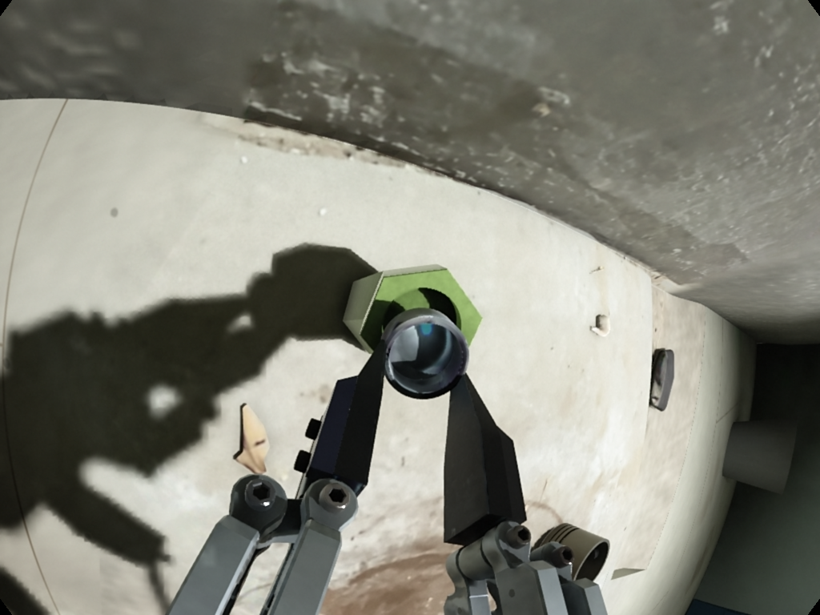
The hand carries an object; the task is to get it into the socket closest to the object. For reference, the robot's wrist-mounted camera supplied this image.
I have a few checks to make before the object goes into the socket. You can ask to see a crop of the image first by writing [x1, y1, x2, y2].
[330, 220, 510, 400]
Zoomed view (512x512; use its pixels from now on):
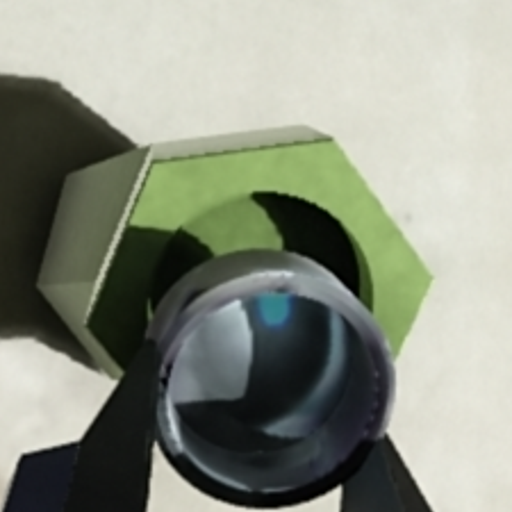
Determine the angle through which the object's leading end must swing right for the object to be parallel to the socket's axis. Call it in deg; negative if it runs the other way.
2
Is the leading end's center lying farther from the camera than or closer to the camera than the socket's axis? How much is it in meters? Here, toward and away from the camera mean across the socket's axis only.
Farther, 0.0054 m
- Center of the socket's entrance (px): (261, 304)
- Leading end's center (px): (255, 357)
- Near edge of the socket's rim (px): (223, 197)
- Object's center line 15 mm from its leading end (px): (270, 394)
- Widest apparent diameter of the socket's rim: 228 px
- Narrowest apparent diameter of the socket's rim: 217 px
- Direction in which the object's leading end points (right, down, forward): [-0.10, -0.18, 0.98]
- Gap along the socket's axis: 0.0041 m
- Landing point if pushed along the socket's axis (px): (252, 348)
